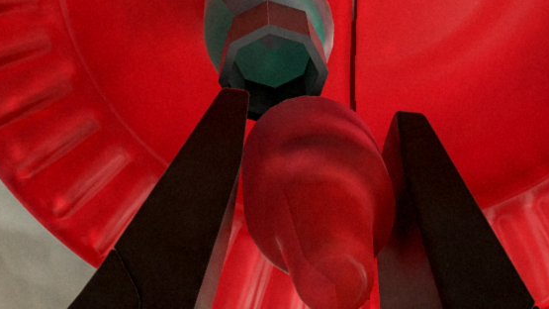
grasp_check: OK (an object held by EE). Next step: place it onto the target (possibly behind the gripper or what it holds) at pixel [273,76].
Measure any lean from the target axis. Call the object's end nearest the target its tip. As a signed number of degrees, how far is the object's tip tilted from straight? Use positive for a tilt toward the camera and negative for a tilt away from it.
-4°

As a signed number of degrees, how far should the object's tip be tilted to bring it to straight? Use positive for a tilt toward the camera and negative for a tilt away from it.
+4°

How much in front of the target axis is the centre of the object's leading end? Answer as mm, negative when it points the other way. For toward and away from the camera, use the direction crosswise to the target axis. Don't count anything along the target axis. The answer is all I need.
-11

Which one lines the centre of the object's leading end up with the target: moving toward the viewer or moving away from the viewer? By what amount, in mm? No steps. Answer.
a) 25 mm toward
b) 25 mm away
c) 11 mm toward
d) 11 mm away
c
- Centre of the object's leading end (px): (309, 162)
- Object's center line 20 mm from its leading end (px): (317, 225)
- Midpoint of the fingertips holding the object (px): (308, 121)
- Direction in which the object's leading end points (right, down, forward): [0.05, -0.32, 0.95]
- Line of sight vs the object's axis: 23°
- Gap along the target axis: 9 mm
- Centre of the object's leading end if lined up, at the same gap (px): (275, 97)
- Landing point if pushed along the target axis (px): (306, 138)
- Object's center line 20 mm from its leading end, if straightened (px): (319, 234)
